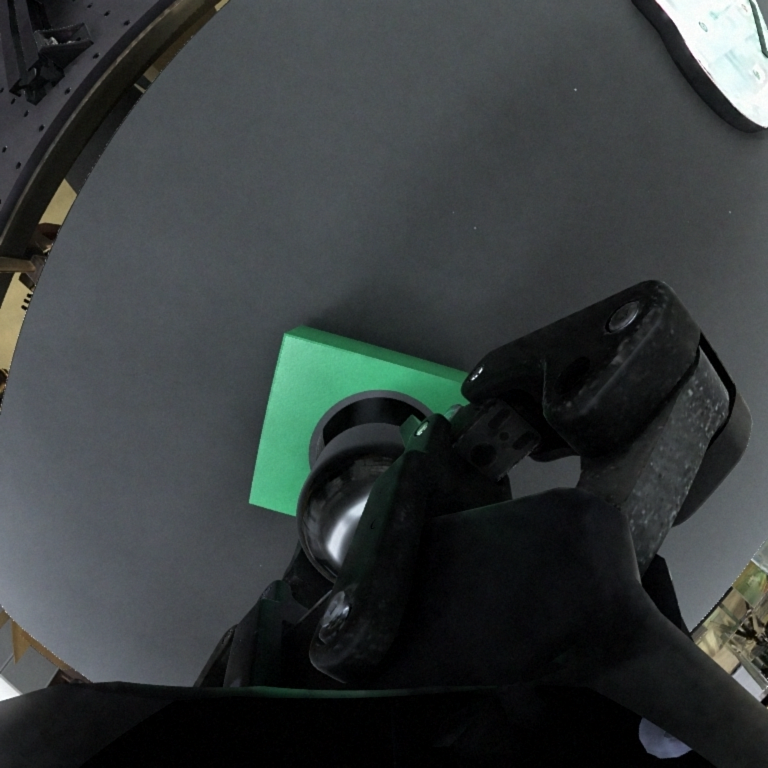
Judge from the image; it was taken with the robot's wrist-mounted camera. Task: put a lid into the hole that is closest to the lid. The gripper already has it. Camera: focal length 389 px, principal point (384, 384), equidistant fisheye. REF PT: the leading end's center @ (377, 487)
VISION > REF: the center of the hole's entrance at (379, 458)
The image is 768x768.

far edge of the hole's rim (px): (383, 511)
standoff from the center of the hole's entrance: 1.1 cm
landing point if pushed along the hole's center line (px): (376, 475)
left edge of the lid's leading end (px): (312, 491)
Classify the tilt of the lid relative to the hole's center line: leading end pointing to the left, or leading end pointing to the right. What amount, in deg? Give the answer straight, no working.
right, 1°
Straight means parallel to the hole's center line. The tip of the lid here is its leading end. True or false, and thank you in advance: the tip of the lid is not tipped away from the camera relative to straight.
False
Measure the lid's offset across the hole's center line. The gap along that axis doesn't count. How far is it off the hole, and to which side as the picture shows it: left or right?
2 mm to the left
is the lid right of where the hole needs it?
no
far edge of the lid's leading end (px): (382, 544)
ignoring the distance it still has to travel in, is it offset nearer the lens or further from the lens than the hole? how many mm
further from the lens, 8 mm
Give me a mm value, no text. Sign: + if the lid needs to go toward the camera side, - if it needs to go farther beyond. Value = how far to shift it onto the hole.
8
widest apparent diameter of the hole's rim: 126 px
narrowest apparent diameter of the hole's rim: 114 px
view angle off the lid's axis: 18°
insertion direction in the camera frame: [-0.05, -0.22, 0.97]
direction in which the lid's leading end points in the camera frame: [-0.02, -0.05, 1.00]
